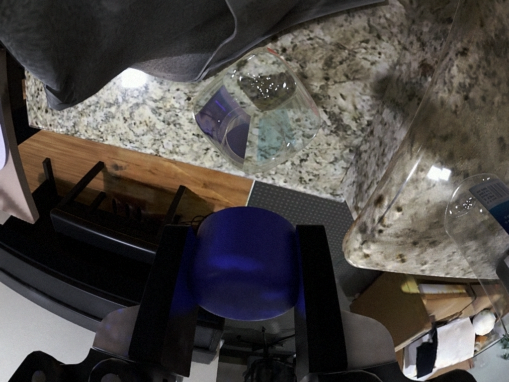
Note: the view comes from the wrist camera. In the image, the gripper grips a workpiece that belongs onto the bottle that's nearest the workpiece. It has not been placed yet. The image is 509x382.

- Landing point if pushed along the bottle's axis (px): (251, 186)
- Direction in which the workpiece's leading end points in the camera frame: [0.06, -0.60, 0.80]
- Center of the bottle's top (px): (253, 154)
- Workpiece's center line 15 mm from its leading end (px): (243, 286)
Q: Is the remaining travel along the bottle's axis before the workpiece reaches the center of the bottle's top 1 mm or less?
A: No
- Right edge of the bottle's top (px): (287, 157)
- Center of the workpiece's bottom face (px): (247, 244)
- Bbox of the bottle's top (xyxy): [219, 122, 287, 183]
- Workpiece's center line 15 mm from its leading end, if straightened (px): (245, 285)
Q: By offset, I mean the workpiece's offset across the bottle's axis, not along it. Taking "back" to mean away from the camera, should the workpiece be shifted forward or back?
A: forward
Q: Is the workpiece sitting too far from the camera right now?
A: Yes
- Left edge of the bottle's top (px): (219, 152)
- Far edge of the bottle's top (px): (251, 183)
